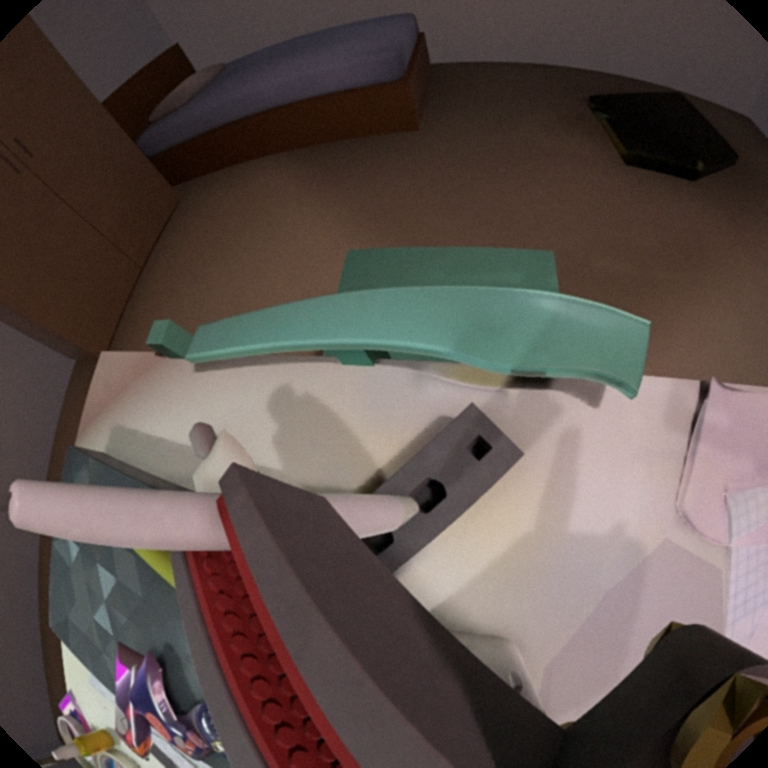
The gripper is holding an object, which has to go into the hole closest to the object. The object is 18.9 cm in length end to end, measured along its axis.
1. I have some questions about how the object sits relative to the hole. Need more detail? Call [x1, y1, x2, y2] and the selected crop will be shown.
[360, 430, 470, 540]
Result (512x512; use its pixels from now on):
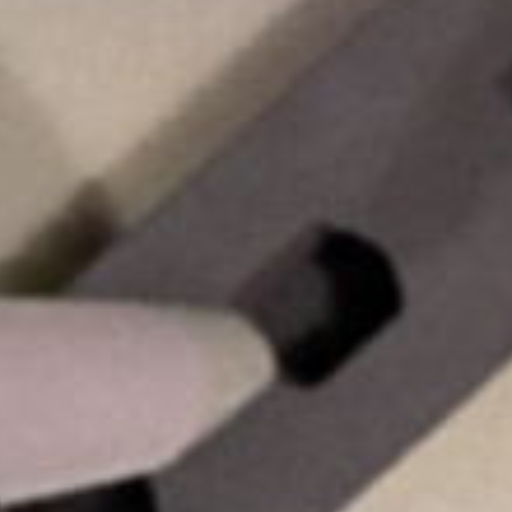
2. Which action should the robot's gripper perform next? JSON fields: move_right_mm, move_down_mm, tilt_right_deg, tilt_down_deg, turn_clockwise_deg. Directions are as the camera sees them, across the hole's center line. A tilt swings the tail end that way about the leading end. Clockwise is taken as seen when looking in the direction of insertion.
{"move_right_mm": 6.5, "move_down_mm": -6.9, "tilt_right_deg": 10, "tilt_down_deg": -2, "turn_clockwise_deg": 0}
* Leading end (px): (230, 376)
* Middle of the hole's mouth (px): (315, 303)
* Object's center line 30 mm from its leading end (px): (96, 392)
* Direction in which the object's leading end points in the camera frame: [0.40, 0.29, 0.87]
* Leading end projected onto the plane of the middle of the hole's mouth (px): (250, 374)
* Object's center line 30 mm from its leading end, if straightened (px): (166, 381)
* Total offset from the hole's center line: 9 mm
